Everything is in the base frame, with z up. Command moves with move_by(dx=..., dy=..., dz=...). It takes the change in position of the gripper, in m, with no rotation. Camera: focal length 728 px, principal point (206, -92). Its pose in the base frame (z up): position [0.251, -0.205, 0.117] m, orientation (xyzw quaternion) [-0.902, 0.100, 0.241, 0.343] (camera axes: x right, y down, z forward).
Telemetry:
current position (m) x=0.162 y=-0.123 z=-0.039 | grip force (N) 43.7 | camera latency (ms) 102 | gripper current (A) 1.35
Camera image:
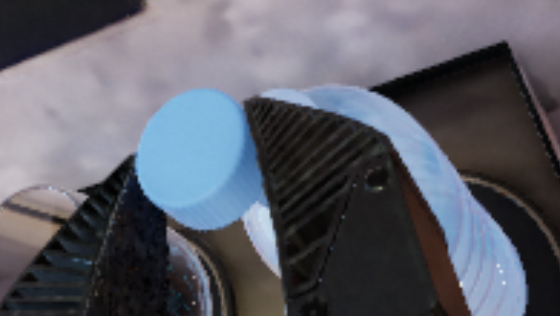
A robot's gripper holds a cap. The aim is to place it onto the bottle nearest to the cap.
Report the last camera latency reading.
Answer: 102 ms

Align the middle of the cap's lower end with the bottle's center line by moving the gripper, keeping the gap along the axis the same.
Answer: move_by(dx=0.014, dy=0.007, dz=0.000)
